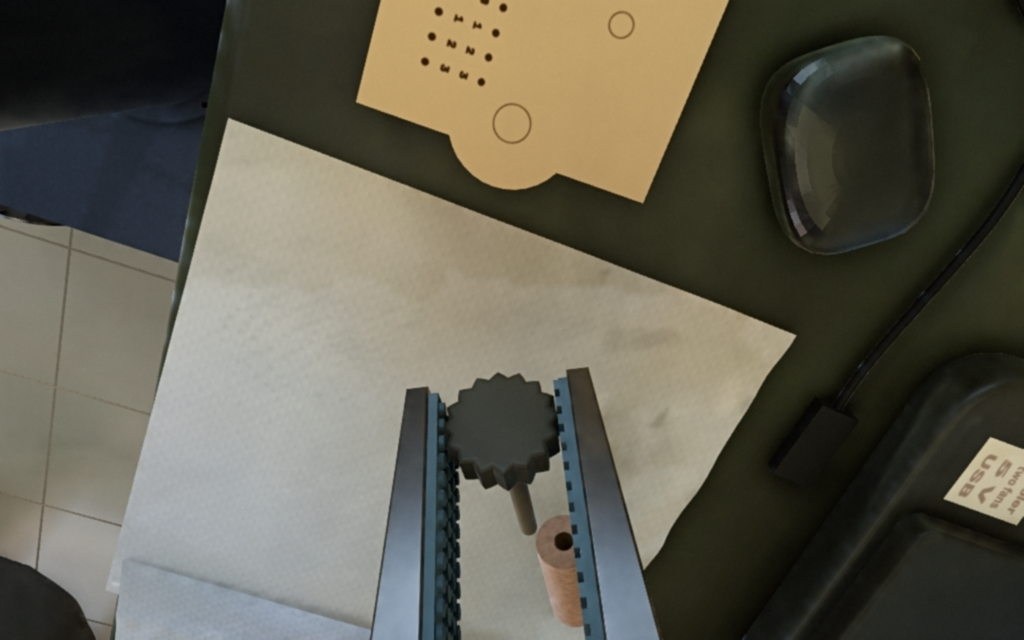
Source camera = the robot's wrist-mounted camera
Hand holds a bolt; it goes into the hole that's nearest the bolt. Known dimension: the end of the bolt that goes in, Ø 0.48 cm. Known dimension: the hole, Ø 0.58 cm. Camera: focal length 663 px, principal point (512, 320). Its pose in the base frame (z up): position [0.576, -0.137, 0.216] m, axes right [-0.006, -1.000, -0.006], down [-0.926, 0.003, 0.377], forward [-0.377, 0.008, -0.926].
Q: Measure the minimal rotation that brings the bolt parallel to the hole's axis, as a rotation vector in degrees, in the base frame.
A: [-1, 2, 1]
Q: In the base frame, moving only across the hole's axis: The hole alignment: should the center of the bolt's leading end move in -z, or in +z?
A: -z
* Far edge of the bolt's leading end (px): (527, 519)
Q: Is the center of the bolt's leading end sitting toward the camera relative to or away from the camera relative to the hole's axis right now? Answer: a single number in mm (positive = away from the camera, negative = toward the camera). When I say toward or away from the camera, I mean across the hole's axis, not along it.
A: -4.2
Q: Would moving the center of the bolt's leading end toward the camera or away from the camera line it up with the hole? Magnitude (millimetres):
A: Away, 4.2 mm
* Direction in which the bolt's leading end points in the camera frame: [0.12, 0.62, 0.78]
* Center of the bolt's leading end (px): (528, 527)
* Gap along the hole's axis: 24.4 mm
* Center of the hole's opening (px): (563, 541)
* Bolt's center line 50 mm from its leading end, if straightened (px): (503, 433)
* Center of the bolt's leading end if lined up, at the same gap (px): (557, 506)
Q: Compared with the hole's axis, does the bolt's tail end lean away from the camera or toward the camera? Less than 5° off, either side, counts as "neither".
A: neither
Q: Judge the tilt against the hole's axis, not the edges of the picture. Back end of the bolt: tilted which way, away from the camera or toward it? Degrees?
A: Toward the camera, 3°
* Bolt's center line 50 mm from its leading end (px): (506, 442)
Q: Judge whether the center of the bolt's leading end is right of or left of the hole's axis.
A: Left
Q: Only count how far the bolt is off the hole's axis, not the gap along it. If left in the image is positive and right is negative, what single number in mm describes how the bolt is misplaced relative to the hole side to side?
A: +9.2 mm
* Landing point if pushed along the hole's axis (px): (537, 561)
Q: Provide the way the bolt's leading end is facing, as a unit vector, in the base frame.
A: [-0.87, -0.11, -0.49]
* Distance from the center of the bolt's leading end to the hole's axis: 10.1 mm
